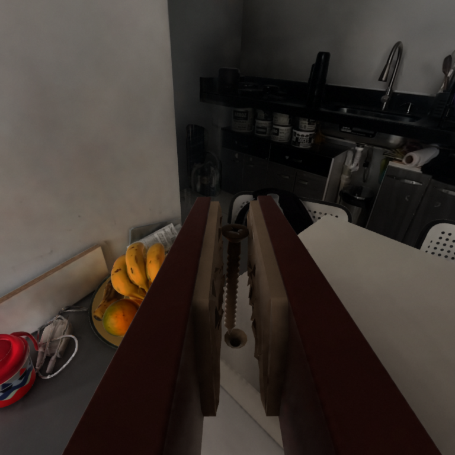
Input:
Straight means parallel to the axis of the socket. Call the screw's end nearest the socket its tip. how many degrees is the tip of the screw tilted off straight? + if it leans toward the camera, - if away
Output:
+5°
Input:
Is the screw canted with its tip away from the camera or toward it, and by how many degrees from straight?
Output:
Tip toward the camera, 5°
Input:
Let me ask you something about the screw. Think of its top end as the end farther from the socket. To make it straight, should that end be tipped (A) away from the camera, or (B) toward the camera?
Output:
B
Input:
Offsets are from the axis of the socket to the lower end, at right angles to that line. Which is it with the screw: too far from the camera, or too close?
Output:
Too close to the camera, 4 mm.
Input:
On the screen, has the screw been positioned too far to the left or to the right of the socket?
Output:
It has been positioned too far to the left.
